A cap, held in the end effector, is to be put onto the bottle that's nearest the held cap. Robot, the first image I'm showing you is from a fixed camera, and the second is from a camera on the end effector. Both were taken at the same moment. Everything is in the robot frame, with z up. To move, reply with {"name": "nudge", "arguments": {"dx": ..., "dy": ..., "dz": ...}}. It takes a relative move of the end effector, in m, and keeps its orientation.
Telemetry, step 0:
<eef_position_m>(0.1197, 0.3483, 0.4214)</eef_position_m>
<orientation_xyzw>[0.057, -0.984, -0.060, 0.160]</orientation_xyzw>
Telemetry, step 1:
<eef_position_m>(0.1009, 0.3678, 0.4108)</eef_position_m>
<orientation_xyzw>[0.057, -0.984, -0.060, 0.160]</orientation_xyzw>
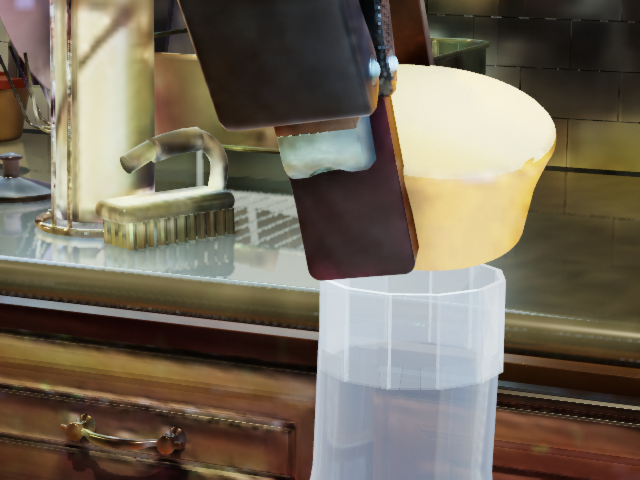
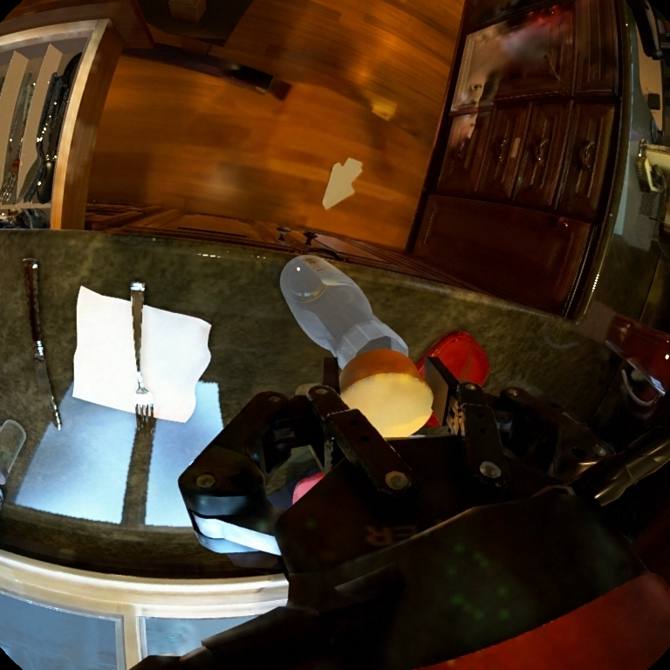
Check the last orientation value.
[0.057, -0.984, -0.060, 0.160]

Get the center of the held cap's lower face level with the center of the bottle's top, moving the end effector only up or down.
{"name": "nudge", "arguments": {"dx": 0.0000, "dy": 0.0000, "dz": -0.0142}}

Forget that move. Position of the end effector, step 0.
(0.1197, 0.3483, 0.4214)

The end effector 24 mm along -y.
{"name": "nudge", "arguments": {"dx": 0.0000, "dy": -0.0240, "dz": 0.0000}}
